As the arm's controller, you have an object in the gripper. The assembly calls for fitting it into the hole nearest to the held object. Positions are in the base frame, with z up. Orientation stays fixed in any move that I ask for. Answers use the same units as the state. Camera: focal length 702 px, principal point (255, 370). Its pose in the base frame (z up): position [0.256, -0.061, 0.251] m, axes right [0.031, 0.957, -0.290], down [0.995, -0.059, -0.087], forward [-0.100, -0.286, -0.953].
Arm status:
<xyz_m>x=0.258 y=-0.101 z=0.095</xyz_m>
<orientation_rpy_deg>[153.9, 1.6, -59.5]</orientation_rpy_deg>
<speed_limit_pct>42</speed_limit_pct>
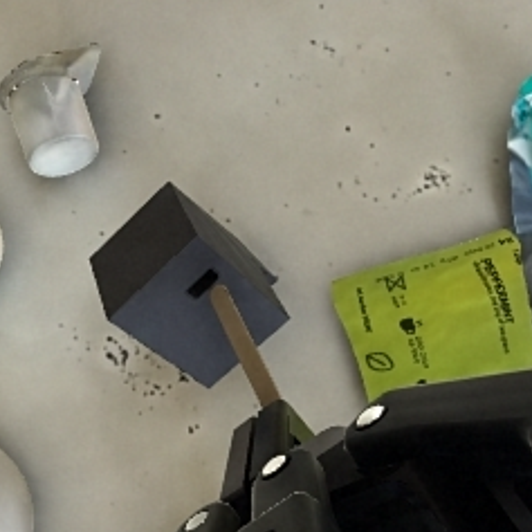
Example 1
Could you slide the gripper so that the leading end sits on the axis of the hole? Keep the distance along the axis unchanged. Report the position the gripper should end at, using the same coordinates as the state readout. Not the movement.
x=0.258 y=-0.103 z=0.097
